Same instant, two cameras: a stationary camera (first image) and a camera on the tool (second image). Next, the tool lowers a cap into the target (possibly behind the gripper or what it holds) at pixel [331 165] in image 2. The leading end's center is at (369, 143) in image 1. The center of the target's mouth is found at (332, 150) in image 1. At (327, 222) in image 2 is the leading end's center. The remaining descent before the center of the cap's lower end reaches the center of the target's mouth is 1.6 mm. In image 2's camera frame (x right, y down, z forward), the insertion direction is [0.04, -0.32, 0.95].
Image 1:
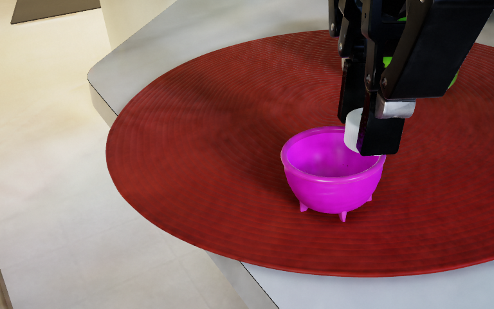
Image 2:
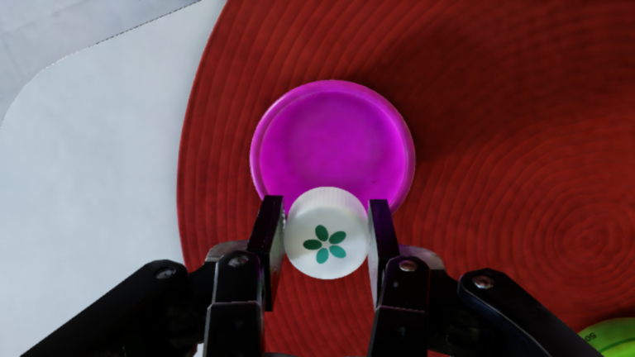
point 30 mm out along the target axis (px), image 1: (332, 103)
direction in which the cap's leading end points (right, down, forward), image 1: [0.01, 0.86, 0.52]
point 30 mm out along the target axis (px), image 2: (330, 194)
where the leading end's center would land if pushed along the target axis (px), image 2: (327, 220)
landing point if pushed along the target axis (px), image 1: (369, 145)
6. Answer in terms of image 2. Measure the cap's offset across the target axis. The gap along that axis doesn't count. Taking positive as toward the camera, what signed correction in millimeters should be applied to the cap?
+22 mm
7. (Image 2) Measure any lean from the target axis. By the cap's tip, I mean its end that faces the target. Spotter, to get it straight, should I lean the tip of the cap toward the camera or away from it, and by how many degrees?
Away from the camera, 5°
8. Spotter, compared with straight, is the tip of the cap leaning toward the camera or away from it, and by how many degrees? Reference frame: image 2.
Toward the camera, 5°
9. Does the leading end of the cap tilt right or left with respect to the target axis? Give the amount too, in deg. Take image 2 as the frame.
0 deg
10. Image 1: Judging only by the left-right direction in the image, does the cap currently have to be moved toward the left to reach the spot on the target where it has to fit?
Yes
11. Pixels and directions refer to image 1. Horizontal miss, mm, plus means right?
21 mm
